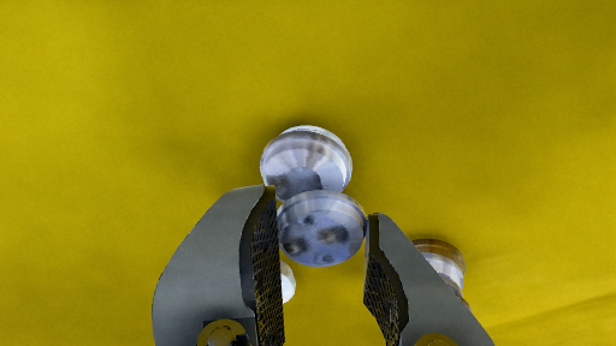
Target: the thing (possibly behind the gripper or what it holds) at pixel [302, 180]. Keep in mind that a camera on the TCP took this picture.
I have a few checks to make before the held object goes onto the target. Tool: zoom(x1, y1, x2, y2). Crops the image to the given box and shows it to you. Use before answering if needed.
zoom(250, 120, 450, 320)
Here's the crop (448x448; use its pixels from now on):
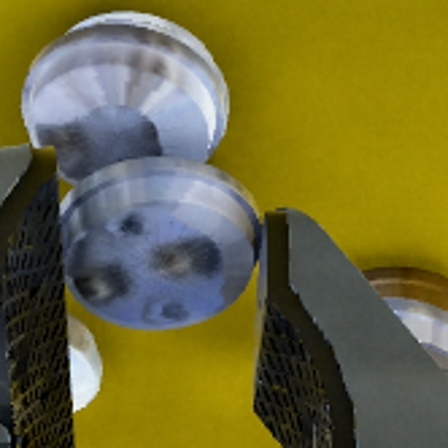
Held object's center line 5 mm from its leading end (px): (158, 259)
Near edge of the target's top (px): (128, 64)
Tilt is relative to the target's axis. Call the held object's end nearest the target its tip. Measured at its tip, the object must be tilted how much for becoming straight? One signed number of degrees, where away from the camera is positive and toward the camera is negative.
-3°
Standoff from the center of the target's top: 7.9 mm
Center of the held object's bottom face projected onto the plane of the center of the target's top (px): (162, 184)
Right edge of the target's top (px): (210, 150)
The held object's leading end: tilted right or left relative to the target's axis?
Left
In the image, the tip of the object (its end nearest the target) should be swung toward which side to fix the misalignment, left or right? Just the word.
right
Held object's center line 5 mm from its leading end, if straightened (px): (151, 259)
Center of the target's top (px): (118, 134)
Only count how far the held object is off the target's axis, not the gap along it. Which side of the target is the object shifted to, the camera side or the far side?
The far side, 7.4 mm.
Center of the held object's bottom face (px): (156, 229)
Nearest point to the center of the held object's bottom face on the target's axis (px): (109, 179)
